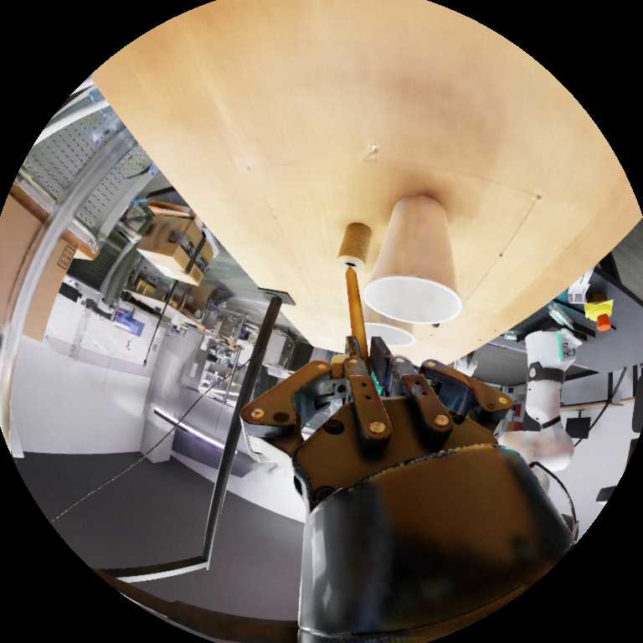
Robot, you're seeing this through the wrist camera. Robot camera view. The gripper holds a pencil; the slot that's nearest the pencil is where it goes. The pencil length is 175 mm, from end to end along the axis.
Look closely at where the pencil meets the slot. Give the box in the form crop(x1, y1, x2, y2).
crop(300, 200, 400, 300)
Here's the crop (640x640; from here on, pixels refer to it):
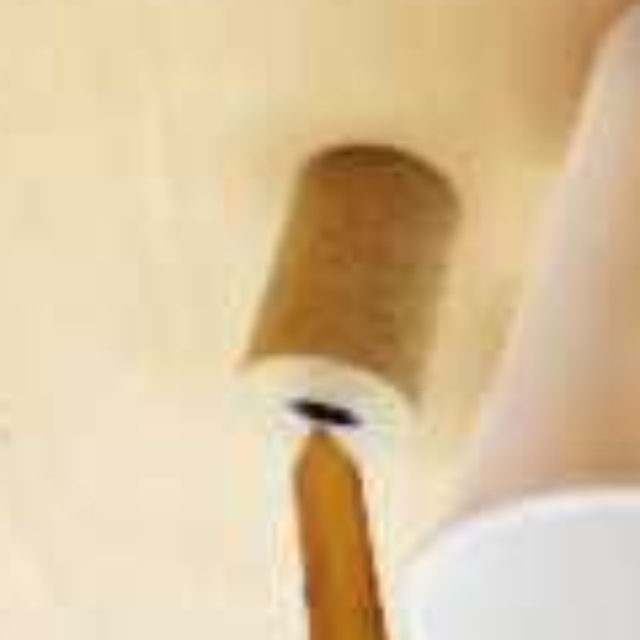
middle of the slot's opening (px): (324, 413)
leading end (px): (318, 419)
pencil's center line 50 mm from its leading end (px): (342, 594)
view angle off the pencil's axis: 33°
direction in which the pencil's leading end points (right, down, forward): [0.02, -0.73, 0.69]
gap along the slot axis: 3.5 mm
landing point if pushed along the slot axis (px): (322, 403)
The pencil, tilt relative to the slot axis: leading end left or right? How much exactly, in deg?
left, 12°
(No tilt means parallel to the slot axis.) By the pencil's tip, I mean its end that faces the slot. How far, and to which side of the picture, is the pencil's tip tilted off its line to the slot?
12° to the left
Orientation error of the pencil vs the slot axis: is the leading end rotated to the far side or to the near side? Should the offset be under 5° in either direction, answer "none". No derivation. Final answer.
far side
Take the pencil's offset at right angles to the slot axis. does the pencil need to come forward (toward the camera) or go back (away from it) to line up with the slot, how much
back, 2.9 mm
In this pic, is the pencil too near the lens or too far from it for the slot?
Too near
